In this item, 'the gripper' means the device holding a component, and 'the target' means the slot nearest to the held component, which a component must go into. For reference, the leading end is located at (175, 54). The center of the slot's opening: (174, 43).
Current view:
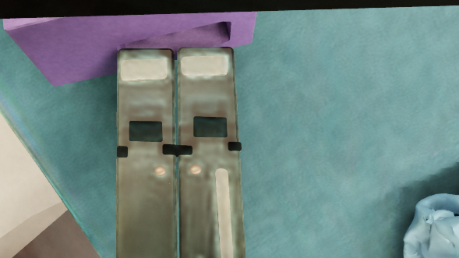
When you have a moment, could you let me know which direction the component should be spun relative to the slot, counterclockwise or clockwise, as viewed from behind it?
Counterclockwise

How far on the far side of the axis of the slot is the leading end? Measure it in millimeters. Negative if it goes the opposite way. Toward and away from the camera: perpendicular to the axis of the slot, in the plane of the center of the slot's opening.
-2

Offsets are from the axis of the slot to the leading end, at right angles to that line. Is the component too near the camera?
Yes

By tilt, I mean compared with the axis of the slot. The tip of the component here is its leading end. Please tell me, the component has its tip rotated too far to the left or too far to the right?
Too far to the right.

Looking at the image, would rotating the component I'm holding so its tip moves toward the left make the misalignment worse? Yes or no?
No
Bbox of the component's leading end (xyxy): [117, 44, 233, 64]
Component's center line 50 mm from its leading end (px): (176, 148)
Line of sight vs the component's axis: 56°
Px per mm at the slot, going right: 1.9
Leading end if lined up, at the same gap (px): (177, 57)
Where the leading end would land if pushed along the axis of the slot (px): (173, 40)
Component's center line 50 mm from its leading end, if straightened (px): (192, 147)
